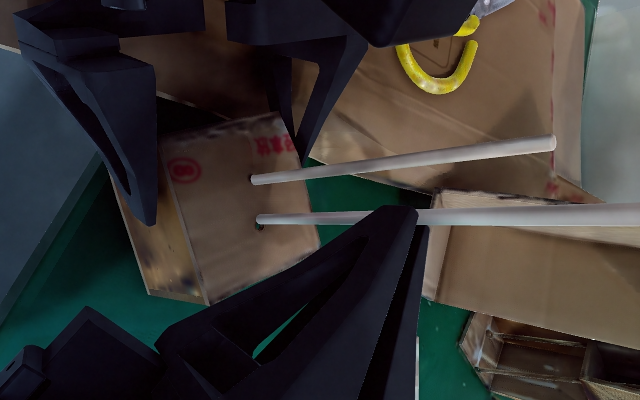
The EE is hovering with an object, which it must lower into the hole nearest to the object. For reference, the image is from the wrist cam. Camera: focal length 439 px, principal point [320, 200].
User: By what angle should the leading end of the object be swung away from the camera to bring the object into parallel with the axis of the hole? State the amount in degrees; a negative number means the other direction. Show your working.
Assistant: Leading end at [259, 219]
50 mm back along its center line: [317, 218]
If it were straight, that would be at [330, 218]
The difference has a component of 11.6 px closer to the camera
At about 1.88 px/mm, that's 11.6 / 1.88 = 6.2 mm
Its back end leans asin(6.2 / 50) = 7° that way, so its leading end points farther from the camera
Answer: -7
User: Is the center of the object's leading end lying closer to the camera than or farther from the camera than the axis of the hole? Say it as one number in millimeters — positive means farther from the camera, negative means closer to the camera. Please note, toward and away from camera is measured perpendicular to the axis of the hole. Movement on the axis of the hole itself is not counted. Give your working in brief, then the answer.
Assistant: Leading end at [259, 219], hole at [260, 225]
Gap along the axis ≈ 0.8 mm
Pushed straight in, it lands at [258, 219]
Its miss has a component of 1.5 px closer to the camera
Scale that way ≈ 1.73 px/mm
Offset = 1.5 / 1.73 = 0.9 mm
Answer: -0.9
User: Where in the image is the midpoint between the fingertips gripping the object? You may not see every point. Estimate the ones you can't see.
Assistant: [407, 214]
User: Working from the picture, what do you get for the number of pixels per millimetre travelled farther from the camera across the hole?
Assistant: 1.7
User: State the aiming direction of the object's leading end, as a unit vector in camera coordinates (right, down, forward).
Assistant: [-0.57, 0.04, 0.82]
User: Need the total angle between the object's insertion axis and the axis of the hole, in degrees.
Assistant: 7
